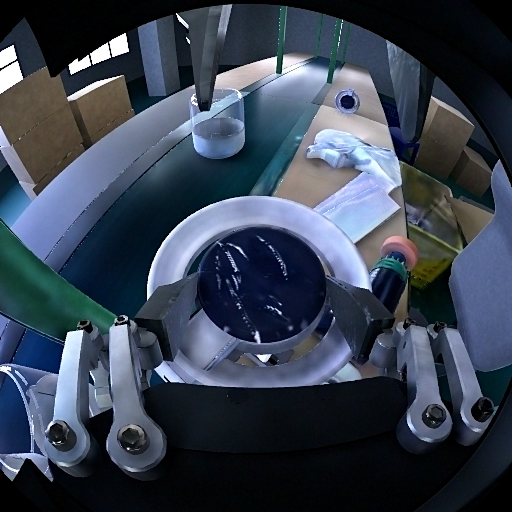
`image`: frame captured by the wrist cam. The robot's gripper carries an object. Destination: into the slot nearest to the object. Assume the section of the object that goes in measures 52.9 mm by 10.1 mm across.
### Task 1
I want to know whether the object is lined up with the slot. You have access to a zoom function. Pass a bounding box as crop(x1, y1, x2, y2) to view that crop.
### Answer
crop(180, 280, 280, 380)
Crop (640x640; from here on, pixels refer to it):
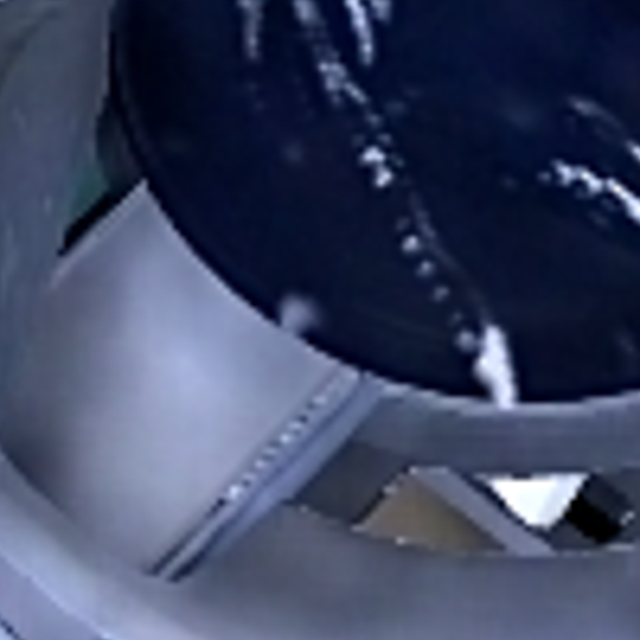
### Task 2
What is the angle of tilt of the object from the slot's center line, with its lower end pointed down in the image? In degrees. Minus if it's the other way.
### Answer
1
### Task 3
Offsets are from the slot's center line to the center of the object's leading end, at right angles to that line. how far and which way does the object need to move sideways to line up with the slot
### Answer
14.4 mm right
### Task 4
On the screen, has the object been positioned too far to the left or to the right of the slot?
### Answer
It has been positioned too far to the left.
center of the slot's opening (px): [524, 455]
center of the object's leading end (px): [461, 439]
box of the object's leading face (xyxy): [362, 352, 563, 527]
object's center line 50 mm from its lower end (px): [469, 384]
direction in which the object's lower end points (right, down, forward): [-0.04, 0.57, 0.82]
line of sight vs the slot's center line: 10°
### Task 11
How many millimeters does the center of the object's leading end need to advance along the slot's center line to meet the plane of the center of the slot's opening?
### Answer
Hard to tell from nearly end-on: about 0 to 27 mm. A look from the side would help.
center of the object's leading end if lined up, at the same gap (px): [530, 438]
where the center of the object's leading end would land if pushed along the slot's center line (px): [460, 456]
